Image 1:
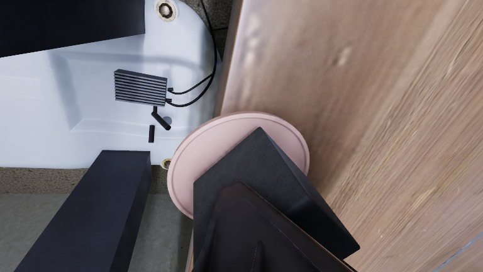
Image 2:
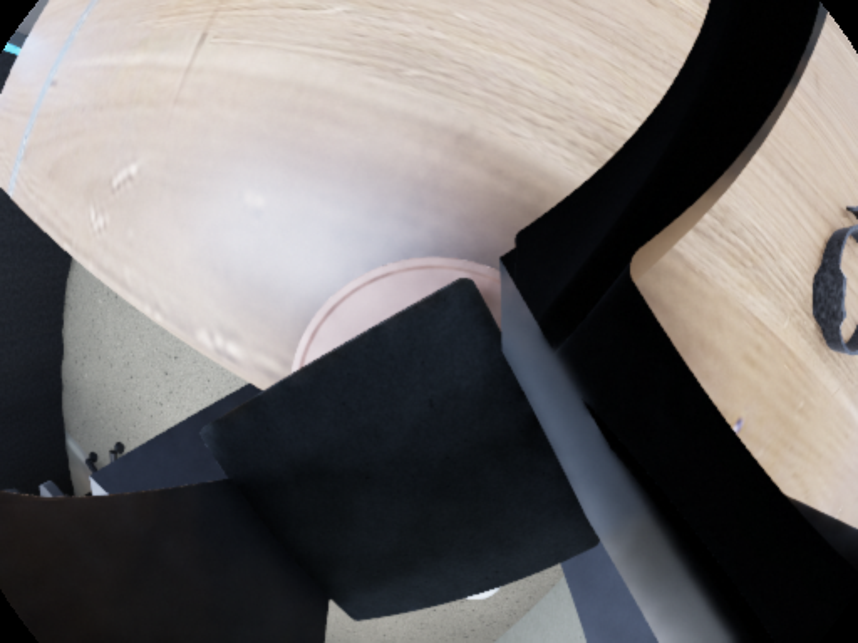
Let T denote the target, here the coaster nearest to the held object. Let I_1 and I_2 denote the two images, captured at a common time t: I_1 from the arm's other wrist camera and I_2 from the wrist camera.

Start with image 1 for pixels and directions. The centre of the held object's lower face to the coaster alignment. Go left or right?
left
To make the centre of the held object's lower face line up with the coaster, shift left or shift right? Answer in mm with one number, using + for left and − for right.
6.2
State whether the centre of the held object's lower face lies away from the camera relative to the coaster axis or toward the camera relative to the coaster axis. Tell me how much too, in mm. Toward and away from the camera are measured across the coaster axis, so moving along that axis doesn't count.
toward, 2.1 mm
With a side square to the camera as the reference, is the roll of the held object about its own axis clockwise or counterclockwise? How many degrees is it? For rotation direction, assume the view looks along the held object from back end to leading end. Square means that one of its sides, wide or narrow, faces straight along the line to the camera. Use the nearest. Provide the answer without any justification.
counterclockwise, 22°
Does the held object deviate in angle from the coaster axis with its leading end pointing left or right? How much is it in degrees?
0°
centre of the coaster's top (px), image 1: [242, 178]
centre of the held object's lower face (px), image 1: [252, 177]
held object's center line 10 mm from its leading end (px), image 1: [257, 189]
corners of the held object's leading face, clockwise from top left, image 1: [192, 182], [259, 125], [304, 174], [247, 217]
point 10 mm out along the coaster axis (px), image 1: [246, 189]
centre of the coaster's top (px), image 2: [433, 413]
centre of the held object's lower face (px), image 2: [423, 400]
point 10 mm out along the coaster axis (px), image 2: [431, 426]
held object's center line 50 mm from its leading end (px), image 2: [396, 503]
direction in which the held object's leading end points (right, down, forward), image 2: [0.07, -0.12, 0.99]
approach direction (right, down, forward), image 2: [0.06, -0.13, 0.99]
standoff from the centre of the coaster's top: 4.6 mm
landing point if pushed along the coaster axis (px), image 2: [424, 395]
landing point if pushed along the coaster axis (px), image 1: [250, 173]
